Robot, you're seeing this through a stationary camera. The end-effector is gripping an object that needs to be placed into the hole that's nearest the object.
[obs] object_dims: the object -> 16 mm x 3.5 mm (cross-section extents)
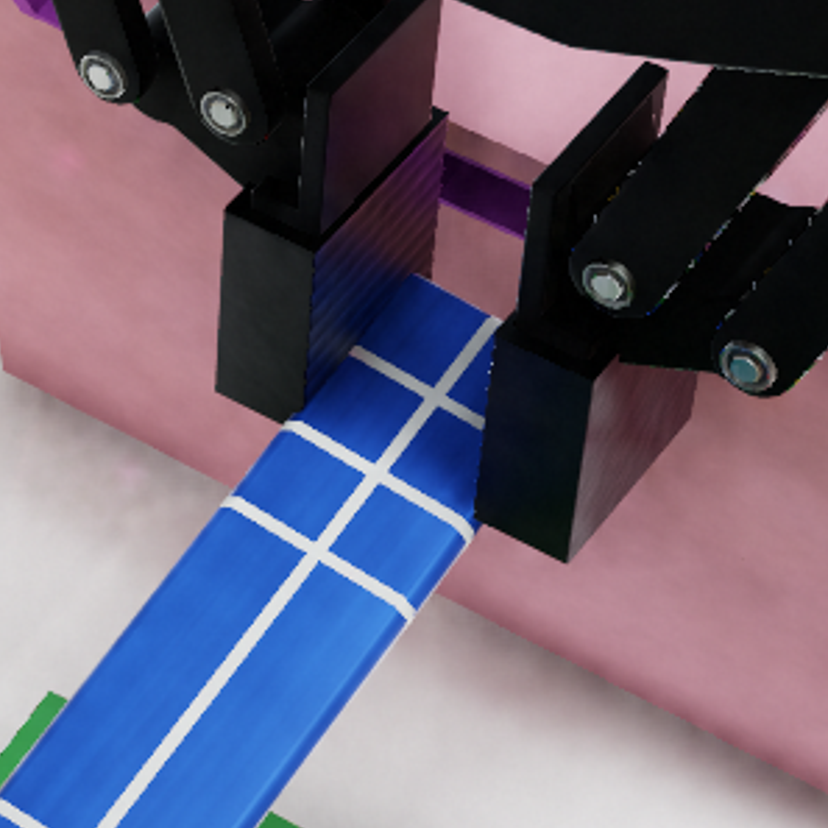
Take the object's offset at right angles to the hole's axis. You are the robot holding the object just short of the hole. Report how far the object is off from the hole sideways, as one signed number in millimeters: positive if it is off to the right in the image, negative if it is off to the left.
+3.1 mm
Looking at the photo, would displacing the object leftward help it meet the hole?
Yes
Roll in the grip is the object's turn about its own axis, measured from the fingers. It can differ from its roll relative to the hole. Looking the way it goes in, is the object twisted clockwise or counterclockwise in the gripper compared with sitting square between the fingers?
It's twisted clockwise in the gripper.
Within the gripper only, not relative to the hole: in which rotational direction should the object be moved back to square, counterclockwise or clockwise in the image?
Counterclockwise
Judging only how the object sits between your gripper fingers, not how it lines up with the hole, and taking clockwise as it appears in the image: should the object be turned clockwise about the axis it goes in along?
No
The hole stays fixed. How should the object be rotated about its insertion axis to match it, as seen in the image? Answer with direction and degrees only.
counterclockwise 8 degrees
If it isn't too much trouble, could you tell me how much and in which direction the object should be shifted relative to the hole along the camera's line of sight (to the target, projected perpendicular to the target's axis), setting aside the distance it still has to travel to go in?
2.3 mm away from the camera
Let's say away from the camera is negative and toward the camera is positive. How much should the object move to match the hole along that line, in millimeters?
-2.3 mm
